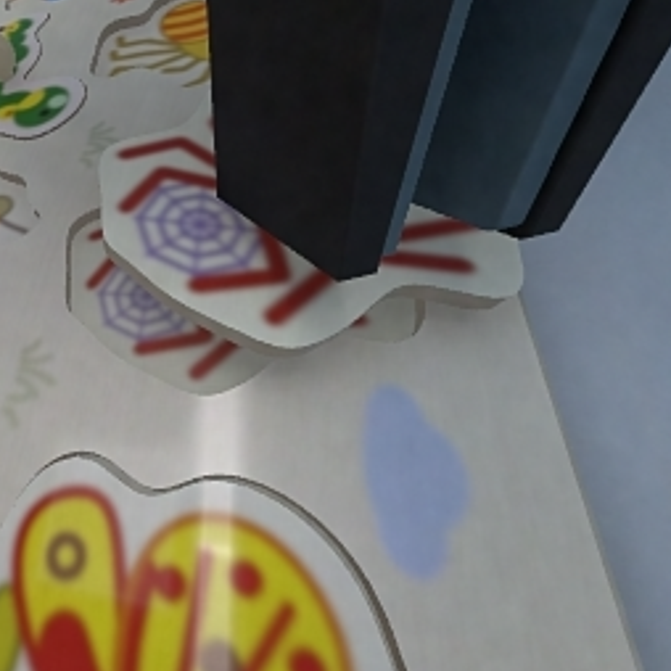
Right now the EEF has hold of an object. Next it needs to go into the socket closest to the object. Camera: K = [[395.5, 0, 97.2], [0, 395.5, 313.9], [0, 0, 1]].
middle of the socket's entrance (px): [230, 242]
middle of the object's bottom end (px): [289, 197]
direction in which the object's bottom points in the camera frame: [0.06, 0.50, 0.86]
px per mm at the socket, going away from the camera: 4.0
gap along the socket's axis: 8.4 mm
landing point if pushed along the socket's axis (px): [281, 228]
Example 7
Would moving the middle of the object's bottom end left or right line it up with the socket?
left
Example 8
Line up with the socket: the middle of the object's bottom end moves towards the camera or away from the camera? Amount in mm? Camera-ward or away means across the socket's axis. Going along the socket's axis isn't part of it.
towards, 4.3 mm
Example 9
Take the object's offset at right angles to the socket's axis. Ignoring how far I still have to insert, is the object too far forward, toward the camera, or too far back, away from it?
It's too far back.
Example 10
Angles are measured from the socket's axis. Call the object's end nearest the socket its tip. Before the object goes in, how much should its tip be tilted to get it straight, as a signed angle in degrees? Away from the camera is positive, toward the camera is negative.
+3°
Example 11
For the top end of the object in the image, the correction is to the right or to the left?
left
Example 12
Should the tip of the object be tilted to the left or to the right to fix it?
The tip should be tilted to the right.
